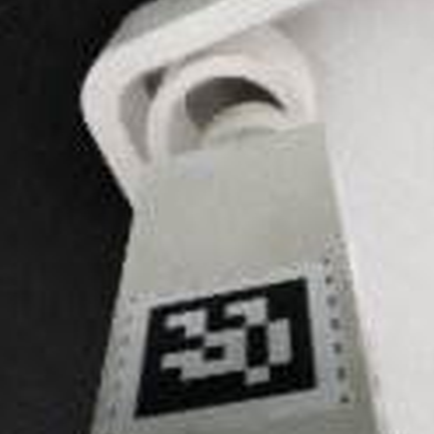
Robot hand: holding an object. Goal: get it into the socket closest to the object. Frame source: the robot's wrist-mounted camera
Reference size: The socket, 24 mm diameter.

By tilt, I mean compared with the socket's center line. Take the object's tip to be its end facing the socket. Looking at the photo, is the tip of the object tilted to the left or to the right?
To the left.

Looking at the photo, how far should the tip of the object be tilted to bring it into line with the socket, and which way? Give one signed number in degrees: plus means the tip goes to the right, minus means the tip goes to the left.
5°

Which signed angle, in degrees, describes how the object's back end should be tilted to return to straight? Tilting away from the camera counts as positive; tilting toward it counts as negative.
-3°

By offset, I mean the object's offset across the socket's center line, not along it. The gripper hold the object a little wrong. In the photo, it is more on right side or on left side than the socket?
Right side

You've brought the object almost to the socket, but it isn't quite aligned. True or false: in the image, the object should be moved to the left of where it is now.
True
